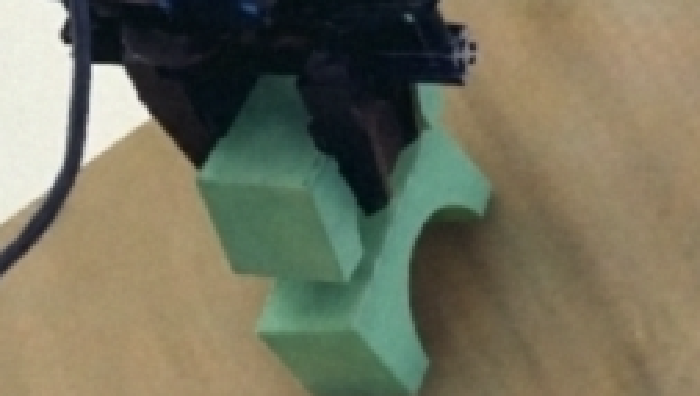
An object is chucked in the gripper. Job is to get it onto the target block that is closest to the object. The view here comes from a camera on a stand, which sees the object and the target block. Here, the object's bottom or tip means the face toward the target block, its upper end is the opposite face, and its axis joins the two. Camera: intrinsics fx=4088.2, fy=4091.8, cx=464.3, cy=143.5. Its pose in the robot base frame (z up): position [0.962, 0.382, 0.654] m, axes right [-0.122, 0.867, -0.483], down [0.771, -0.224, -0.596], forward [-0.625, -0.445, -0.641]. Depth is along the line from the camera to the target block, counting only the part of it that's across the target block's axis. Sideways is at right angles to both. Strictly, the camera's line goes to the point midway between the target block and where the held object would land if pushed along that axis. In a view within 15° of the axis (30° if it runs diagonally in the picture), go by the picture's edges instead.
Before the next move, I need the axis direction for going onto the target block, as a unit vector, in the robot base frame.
[0.00, 0.00, -1.00]

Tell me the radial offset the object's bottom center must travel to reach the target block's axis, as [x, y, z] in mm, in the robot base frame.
[2.8, -4.1, 0.0]

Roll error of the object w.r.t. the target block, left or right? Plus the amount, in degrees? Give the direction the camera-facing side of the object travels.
Left, 0.3 degrees

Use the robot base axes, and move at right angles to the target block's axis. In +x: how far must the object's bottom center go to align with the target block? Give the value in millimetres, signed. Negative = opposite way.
+2.8

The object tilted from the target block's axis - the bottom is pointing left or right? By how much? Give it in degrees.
Left, 14.5 degrees

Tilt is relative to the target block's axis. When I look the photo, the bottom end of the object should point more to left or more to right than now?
right

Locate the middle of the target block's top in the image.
(341, 221)

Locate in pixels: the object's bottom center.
(341, 188)

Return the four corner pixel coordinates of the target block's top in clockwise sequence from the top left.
(332, 120), (432, 112), (351, 327), (249, 332)

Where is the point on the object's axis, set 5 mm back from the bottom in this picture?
(335, 172)

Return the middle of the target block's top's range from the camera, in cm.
95.2 cm

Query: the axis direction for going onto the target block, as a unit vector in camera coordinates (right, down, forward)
[0.48, 0.60, 0.64]

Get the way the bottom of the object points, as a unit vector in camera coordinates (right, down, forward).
[0.27, 0.73, 0.63]

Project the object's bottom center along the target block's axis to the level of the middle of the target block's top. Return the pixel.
(358, 208)

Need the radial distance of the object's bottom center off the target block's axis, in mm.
5.0 mm
